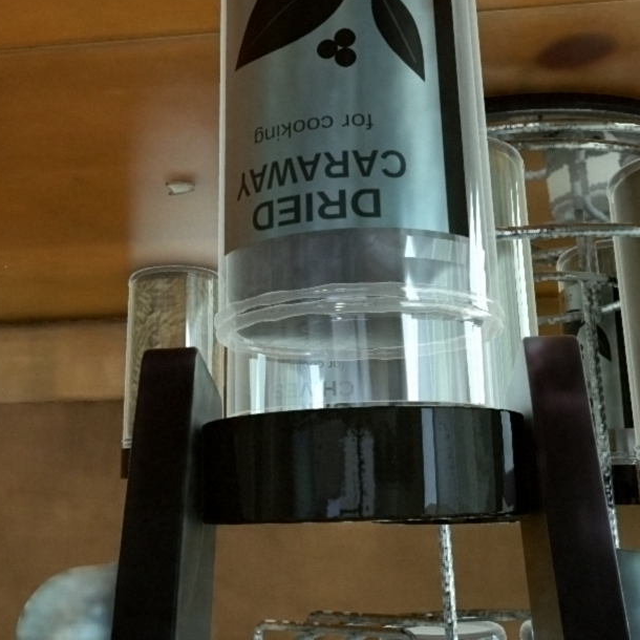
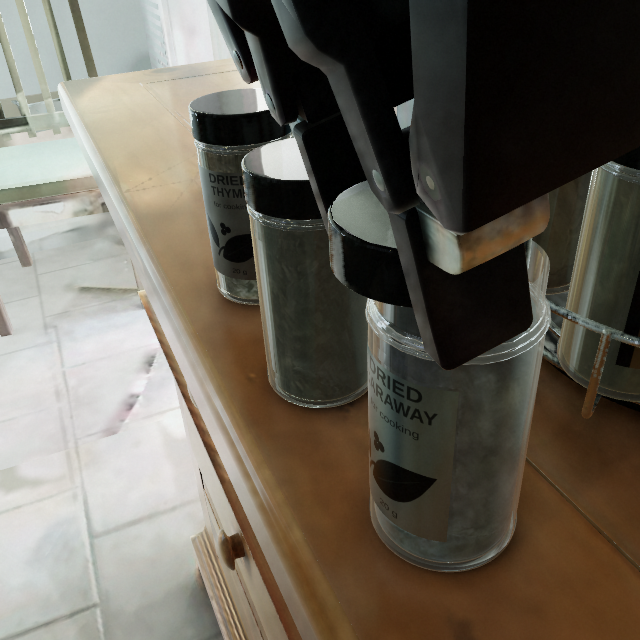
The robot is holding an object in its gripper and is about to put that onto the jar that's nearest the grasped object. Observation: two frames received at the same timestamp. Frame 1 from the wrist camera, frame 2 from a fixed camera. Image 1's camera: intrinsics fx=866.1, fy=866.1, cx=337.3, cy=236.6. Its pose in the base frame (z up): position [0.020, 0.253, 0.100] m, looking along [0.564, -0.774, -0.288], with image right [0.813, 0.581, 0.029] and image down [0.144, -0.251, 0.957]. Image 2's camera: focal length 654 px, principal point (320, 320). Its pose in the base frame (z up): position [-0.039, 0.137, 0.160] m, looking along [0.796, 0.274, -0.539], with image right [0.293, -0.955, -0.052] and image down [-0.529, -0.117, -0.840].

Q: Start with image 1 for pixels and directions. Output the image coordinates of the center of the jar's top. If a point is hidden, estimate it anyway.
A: (362, 415)
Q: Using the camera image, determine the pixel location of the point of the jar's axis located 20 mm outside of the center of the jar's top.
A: (367, 559)
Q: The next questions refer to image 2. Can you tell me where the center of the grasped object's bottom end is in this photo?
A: (427, 257)
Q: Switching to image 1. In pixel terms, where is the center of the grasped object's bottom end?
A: (362, 423)
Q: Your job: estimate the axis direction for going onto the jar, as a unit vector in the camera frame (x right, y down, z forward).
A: [-0.03, -0.96, 0.29]
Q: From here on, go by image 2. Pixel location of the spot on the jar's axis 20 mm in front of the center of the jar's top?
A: (465, 174)
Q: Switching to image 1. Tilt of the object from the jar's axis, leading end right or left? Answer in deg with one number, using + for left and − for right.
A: 0.0
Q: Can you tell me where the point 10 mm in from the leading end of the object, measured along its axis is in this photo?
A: (365, 498)
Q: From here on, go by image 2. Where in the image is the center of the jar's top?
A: (459, 257)
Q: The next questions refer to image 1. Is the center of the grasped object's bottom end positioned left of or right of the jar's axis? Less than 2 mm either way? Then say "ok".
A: ok
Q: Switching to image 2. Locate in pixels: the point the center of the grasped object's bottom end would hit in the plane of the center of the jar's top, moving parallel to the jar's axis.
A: (426, 264)
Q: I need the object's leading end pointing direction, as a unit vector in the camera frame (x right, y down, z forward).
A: [0.06, 0.84, 0.54]
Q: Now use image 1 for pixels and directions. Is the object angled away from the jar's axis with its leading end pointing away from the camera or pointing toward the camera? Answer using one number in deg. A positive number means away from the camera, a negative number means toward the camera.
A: 0.5
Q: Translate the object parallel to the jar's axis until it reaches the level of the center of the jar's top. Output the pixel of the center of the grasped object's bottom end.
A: (361, 409)
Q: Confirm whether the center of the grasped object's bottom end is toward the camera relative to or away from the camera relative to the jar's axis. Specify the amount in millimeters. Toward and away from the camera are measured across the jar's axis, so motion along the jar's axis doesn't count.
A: toward, 8.5 mm
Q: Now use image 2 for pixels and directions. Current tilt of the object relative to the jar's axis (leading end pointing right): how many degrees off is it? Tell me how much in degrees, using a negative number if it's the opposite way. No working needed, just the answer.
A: 0.4
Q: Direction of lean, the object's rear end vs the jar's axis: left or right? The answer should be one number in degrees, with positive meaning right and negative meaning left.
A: -0.4
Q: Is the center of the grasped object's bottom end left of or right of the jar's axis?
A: left
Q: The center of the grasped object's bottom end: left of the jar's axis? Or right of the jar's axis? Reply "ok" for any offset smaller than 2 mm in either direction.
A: left
